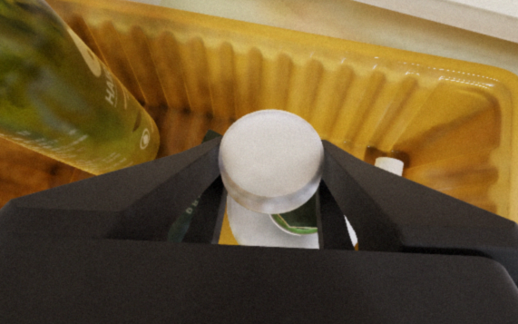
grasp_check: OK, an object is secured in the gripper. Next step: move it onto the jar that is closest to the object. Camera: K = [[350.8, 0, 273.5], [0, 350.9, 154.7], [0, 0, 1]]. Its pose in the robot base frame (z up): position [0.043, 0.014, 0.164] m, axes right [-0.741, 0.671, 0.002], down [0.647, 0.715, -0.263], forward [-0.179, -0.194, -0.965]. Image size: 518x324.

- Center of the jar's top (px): [305, 191]
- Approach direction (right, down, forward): [0.00, 0.26, 0.96]
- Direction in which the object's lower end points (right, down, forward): [-0.01, 0.51, 0.86]
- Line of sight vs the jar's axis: 10.7 degrees

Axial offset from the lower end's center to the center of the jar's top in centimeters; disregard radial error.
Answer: Hard to tell from nearly end-on: about 1.2 to 2.5 cm. A look from the side would help.
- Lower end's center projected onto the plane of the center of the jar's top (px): [271, 176]

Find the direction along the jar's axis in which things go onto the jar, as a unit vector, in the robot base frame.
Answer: [0.00, 0.00, -1.00]

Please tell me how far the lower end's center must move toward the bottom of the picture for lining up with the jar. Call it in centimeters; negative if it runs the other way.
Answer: 0.6

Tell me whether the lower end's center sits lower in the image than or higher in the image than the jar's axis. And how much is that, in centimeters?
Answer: Higher, 0.6 cm

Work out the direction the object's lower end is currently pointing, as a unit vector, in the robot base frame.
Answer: [0.18, 0.20, -0.96]

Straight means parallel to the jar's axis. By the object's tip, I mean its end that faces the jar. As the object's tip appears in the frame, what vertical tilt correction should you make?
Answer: Tip tilted up

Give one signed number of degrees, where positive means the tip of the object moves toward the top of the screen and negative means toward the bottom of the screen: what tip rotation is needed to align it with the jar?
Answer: 15.6

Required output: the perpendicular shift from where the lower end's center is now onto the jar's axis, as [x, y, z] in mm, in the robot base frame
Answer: [-5.2, 12.2, 0.0]

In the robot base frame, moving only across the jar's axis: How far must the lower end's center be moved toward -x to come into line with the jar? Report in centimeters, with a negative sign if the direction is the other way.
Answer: 0.5
